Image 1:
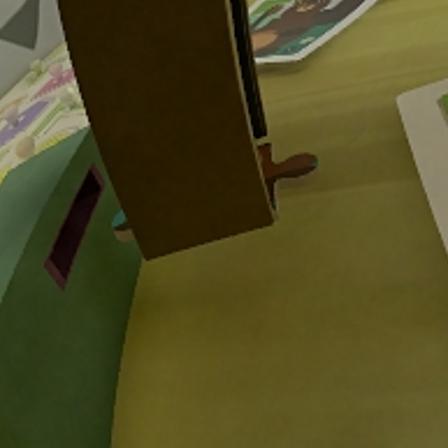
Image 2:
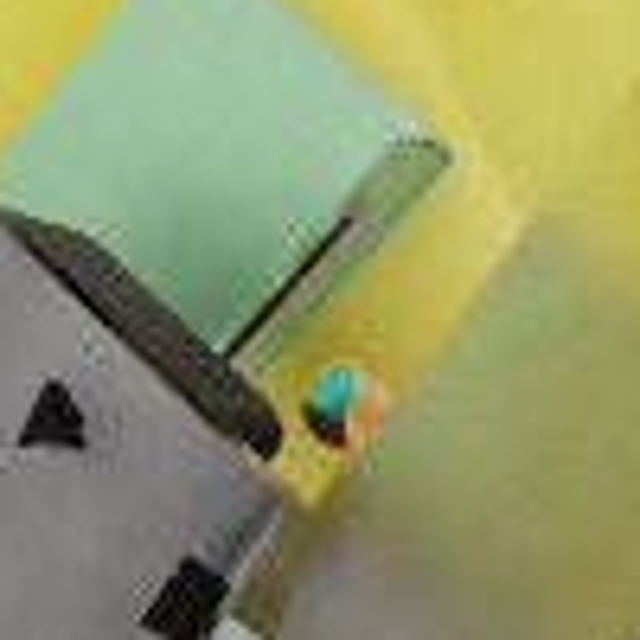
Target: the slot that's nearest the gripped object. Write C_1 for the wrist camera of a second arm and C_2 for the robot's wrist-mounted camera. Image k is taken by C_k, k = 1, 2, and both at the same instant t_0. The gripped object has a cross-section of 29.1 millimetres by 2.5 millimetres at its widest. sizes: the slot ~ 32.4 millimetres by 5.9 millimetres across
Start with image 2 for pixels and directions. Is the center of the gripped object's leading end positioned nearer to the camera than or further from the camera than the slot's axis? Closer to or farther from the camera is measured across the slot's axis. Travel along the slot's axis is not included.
Further
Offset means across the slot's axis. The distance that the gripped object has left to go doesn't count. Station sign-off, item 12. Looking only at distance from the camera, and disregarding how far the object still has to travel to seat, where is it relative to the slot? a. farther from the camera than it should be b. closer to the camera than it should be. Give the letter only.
a
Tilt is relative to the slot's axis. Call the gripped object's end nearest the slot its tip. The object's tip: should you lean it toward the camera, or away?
away
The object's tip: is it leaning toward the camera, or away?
toward
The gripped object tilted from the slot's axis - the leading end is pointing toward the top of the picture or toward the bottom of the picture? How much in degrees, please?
7° down
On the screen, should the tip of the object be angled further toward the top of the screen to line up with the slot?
Yes
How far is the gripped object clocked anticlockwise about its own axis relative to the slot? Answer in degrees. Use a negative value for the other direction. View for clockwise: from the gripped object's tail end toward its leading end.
0
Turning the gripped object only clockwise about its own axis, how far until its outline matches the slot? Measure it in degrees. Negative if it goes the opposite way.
0
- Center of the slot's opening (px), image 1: (77, 219)
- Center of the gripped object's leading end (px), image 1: (114, 227)
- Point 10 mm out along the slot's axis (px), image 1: (109, 203)
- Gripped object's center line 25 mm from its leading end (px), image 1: (212, 195)
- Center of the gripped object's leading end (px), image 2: (312, 380)
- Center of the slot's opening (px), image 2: (255, 324)
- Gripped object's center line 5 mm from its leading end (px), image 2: (347, 406)
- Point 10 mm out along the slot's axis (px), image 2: (318, 386)
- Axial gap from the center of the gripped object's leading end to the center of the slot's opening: 8.3 mm
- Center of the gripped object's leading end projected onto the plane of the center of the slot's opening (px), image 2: (261, 330)
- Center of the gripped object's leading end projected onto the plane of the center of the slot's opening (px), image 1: (87, 240)
